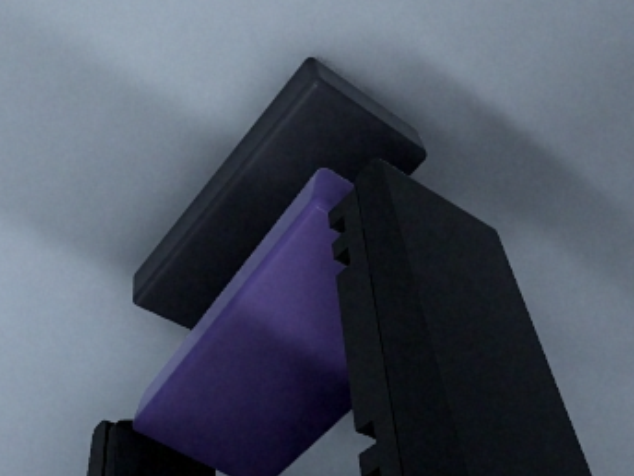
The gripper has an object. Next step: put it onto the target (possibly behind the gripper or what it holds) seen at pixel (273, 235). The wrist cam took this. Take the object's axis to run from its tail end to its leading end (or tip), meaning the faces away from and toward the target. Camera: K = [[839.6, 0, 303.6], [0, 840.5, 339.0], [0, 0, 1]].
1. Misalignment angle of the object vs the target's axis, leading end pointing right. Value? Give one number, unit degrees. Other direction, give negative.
14
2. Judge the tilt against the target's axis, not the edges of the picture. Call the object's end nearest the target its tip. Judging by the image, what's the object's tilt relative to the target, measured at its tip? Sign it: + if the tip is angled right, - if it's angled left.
14°
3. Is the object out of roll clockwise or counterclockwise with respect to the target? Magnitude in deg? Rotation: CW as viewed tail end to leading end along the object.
6 degrees counterclockwise
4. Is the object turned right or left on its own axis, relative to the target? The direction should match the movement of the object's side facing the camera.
left
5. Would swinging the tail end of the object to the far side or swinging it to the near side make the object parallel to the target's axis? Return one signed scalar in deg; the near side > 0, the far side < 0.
-3
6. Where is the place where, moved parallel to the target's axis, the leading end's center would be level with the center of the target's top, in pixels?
(274, 224)
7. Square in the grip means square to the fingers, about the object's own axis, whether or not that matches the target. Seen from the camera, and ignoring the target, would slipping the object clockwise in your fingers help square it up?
Yes
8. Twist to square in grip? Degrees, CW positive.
+6°
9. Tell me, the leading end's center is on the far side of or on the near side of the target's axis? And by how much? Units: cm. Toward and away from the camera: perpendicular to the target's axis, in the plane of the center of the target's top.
0.17 cm to the near side
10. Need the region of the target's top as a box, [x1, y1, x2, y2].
[127, 74, 433, 356]
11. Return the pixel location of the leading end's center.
(291, 331)
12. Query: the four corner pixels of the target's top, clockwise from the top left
(315, 74), (433, 156), (241, 356), (127, 306)
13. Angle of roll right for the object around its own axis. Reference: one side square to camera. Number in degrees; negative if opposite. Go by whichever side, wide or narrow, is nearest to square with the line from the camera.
24
